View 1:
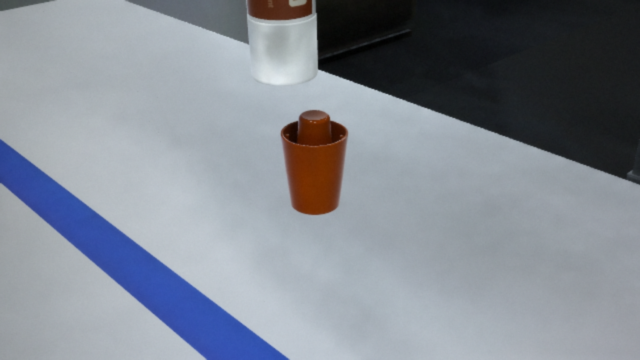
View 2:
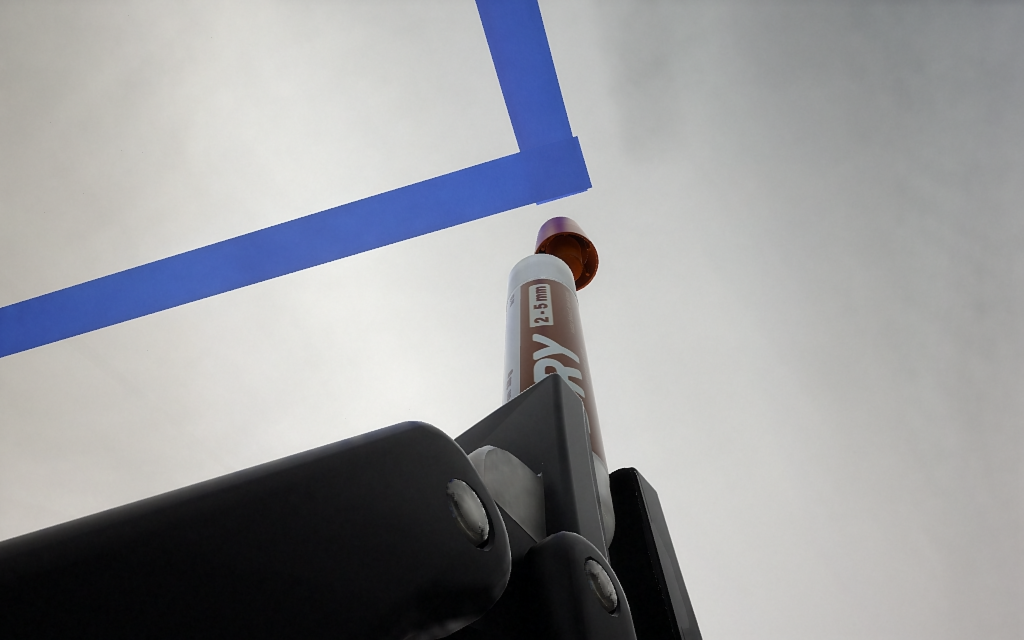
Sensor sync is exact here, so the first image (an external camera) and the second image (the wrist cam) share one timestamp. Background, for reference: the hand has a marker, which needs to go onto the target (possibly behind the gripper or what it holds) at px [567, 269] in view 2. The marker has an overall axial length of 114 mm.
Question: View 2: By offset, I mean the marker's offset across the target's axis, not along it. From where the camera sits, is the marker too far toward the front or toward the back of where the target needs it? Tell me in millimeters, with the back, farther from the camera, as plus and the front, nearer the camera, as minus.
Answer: -2 mm
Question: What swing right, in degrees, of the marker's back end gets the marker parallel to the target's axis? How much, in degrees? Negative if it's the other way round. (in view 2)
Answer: 1
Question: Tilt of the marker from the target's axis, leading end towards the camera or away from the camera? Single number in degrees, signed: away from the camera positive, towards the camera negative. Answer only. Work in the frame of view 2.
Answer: 0
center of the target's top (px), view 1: (314, 115)
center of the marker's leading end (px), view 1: (284, 73)
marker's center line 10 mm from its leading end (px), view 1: (282, 37)
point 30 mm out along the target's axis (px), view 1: (312, 8)
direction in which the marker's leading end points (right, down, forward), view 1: [0.02, 0.87, 0.49]
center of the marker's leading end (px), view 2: (540, 284)
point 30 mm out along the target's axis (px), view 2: (577, 313)
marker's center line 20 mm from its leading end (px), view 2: (542, 317)
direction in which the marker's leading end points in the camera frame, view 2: [0.01, -0.44, 0.90]
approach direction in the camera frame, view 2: [-0.01, -0.42, 0.91]
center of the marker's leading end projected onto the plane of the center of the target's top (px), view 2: (538, 266)
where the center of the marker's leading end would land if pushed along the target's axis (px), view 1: (286, 119)
